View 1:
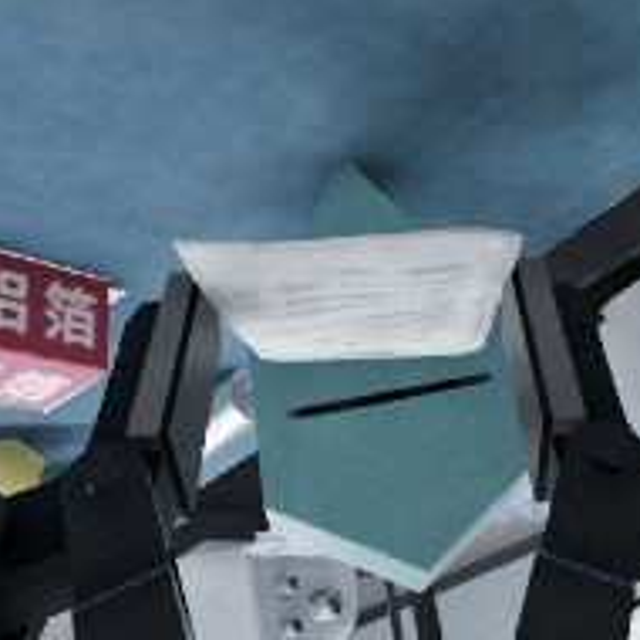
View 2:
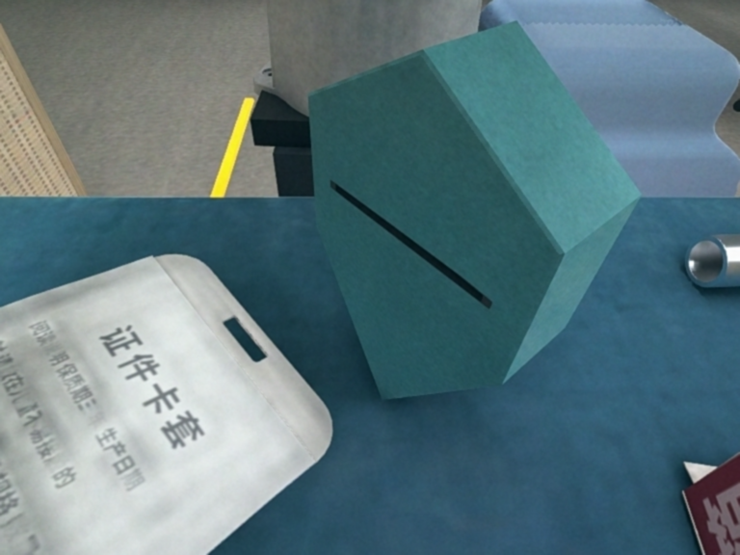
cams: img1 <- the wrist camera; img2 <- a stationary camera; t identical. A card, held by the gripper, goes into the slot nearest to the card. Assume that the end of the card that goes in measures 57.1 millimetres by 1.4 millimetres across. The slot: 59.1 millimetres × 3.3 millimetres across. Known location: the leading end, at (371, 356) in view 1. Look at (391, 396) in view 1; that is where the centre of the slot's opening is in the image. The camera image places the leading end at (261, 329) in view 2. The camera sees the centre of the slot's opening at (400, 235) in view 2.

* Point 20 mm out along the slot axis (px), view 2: (343, 267)
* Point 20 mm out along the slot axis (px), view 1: (393, 371)
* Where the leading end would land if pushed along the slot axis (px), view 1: (369, 420)
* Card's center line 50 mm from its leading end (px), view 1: (361, 310)
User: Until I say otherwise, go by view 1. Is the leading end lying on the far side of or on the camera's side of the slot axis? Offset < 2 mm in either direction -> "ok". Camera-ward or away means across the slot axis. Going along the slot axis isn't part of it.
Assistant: Camera's side
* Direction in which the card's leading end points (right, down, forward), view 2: [0.68, -0.36, 0.64]
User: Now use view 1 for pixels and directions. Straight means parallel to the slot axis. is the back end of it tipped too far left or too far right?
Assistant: left
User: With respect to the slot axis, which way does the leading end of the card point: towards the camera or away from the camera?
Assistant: Away
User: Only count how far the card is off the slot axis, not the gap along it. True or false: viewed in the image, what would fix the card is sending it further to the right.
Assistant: True
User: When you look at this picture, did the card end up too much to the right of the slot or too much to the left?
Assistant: left
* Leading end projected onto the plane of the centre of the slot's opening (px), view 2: (423, 235)
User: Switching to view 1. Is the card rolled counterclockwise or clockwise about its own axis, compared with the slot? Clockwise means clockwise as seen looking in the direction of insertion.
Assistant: Clockwise
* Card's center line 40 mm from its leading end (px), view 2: (44, 442)
